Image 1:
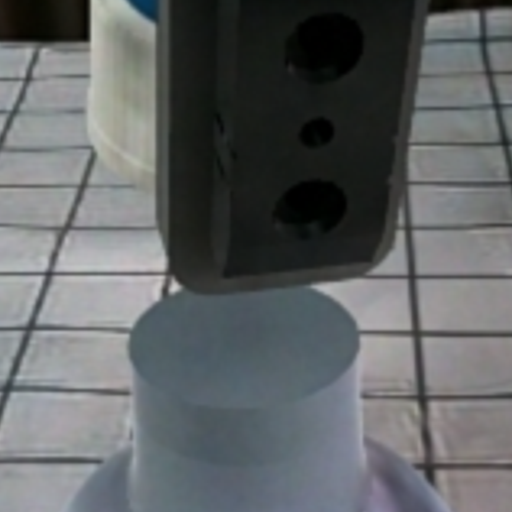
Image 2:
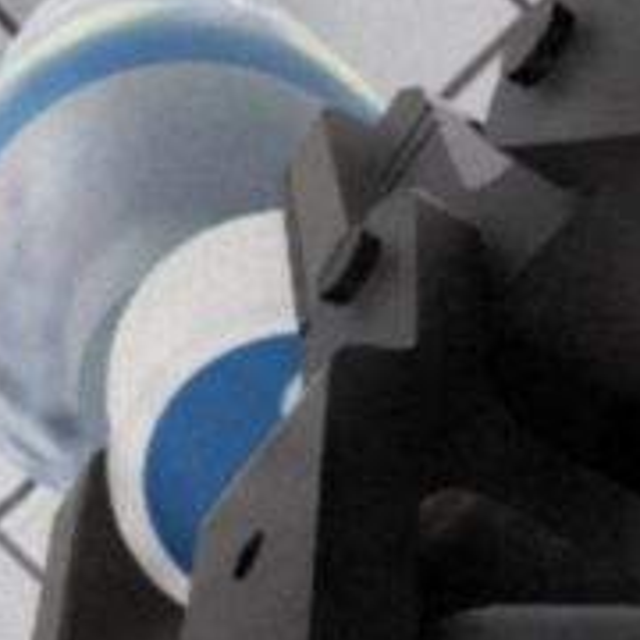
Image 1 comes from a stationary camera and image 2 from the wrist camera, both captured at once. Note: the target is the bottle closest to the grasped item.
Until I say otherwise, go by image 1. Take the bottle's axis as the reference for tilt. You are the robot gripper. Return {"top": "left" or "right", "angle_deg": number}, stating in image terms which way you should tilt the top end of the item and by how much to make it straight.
{"top": "left", "angle_deg": 5.3}
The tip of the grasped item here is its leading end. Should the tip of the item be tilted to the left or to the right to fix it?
The tip should be tilted to the right.
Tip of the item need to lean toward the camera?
Yes
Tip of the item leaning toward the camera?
No
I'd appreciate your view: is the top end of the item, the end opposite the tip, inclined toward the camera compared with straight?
Yes
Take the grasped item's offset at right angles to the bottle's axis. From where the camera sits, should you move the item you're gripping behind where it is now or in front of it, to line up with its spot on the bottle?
In front
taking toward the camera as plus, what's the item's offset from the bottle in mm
-9.4 mm
